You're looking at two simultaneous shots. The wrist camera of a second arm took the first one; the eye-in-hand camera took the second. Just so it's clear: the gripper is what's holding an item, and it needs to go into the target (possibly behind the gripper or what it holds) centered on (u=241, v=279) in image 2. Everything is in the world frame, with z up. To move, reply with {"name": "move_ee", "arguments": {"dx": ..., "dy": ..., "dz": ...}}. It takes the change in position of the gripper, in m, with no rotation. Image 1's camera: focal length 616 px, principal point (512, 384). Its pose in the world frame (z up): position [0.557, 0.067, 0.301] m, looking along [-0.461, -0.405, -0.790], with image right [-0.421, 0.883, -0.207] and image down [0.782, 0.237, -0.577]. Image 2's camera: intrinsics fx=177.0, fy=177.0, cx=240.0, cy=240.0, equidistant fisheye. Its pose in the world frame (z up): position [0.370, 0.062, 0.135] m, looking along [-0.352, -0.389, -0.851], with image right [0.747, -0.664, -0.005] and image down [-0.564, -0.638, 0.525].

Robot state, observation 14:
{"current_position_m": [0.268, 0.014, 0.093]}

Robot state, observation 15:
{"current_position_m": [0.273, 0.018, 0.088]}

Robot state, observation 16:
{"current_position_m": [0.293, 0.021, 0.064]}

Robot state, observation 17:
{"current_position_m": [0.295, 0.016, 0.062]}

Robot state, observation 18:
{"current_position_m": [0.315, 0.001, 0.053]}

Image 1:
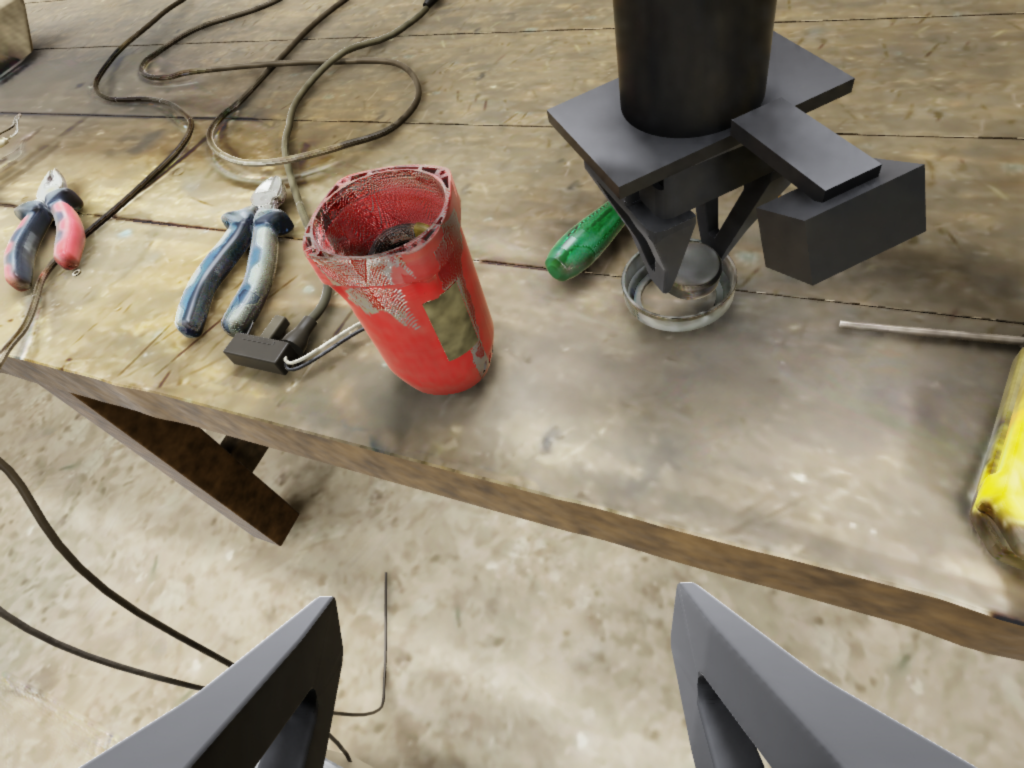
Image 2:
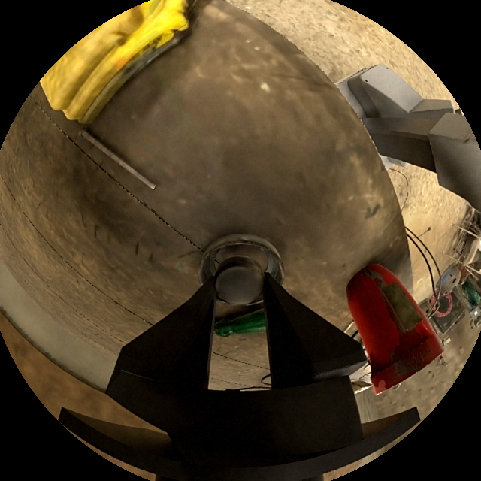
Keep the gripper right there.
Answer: {"name": "move_ee", "arguments": {"dx": 0.000, "dy": 0.000, "dz": 0.000}}
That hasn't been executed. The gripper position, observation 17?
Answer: [0.295, 0.016, 0.062]
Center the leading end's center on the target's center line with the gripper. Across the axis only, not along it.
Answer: {"name": "move_ee", "arguments": {"dx": -0.005, "dy": -0.008, "dz": 0.000}}
